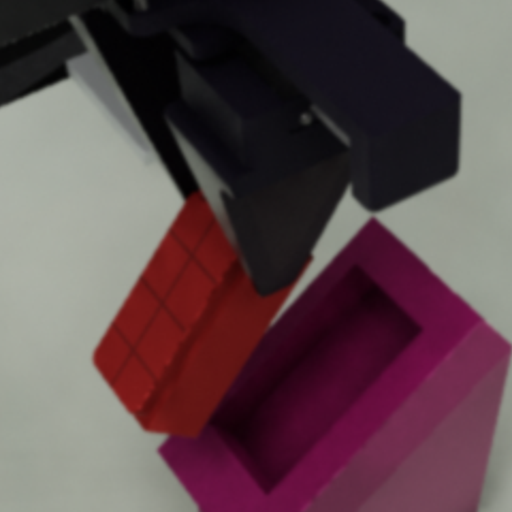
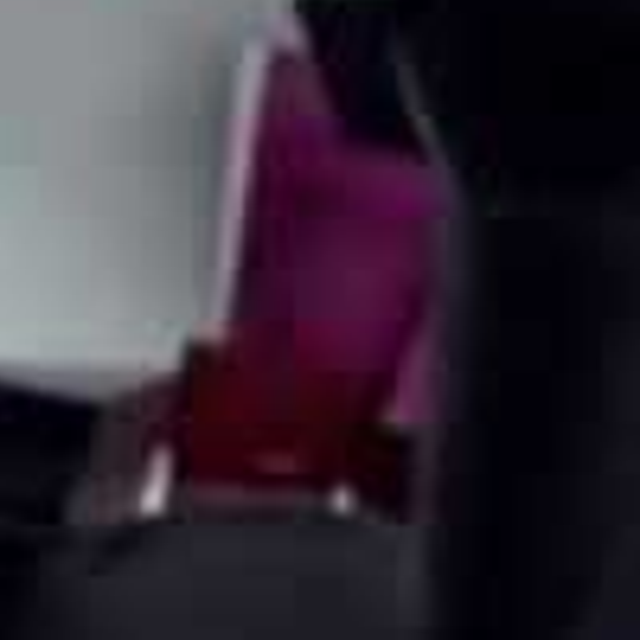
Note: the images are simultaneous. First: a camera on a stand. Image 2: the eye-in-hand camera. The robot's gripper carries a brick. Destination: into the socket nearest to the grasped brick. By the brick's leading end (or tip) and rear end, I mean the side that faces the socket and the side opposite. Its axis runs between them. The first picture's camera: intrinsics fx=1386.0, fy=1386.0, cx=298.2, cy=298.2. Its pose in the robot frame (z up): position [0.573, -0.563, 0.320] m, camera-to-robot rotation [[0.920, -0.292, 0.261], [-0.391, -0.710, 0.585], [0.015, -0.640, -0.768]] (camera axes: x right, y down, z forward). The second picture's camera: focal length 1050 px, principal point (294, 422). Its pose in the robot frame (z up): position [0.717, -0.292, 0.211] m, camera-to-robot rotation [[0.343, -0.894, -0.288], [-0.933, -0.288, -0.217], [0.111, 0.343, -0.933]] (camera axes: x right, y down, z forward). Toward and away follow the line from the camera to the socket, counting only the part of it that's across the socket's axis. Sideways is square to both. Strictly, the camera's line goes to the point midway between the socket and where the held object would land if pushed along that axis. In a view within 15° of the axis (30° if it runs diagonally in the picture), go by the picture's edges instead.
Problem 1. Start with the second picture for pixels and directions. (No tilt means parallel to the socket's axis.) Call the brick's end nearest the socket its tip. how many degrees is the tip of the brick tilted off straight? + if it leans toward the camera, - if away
+15.4°

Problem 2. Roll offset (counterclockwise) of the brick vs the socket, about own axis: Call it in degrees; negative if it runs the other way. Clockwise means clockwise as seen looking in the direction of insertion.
-0.6
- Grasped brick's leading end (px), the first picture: (224, 316)
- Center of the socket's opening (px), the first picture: (312, 377)
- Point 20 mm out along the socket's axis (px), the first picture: (276, 354)
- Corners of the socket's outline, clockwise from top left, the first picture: (355, 262), (422, 329), (266, 496), (208, 422)
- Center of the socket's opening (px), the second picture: (342, 313)
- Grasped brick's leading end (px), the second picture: (257, 420)
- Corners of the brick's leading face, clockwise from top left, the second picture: (184, 335), (367, 368), (312, 483), (174, 459)
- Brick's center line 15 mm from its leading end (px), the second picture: (246, 491)
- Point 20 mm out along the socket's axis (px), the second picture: (335, 384)
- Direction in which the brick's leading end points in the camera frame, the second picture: [0.13, -0.92, 0.38]
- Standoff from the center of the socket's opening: 31.0 mm
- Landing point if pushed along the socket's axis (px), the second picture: (275, 307)
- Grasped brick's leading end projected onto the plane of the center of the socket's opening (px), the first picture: (281, 353)
